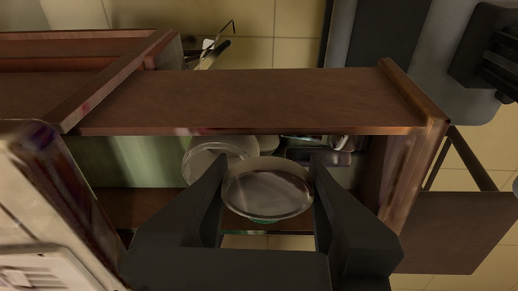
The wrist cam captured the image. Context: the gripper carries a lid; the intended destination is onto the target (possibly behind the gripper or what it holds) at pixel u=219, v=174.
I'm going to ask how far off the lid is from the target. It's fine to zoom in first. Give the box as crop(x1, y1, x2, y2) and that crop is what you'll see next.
crop(110, 1, 400, 291)
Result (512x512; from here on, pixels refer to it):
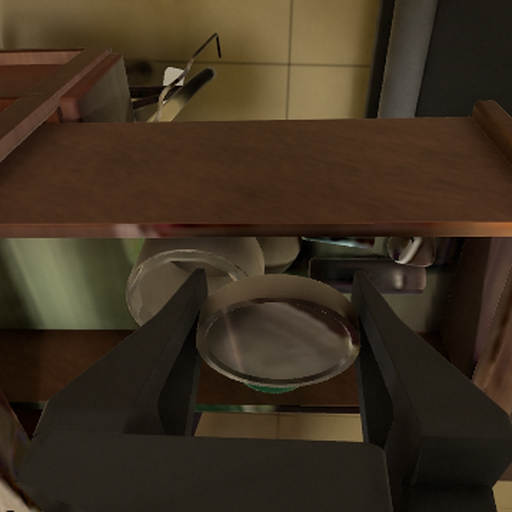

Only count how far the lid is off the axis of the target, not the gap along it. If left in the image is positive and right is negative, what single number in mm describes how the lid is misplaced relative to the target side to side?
-30 mm

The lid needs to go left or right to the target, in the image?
Left

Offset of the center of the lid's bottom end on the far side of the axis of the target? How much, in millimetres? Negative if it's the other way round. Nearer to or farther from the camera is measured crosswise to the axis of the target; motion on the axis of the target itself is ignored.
-10

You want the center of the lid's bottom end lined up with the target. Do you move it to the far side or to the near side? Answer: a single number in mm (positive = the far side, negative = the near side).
10

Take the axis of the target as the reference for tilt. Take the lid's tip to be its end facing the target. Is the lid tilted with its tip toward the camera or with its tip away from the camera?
It's tilted 9.9° with its tip toward the camera.

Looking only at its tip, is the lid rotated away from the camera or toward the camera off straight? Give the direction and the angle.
Toward the camera, 9.9°

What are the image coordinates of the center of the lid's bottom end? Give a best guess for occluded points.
[278, 325]

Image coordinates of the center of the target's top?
[193, 307]

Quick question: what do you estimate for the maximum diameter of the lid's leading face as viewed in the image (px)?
159 px

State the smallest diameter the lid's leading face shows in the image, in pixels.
92 px

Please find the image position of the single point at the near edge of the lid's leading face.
[290, 274]

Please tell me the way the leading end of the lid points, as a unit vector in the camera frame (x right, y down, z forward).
[0.04, -0.73, 0.68]

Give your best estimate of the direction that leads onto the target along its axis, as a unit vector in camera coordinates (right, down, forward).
[0.04, -0.60, 0.80]

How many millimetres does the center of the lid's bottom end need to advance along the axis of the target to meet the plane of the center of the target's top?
14 mm

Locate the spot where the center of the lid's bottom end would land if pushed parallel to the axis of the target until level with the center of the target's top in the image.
[278, 298]

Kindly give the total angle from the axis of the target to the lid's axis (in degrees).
10.0°
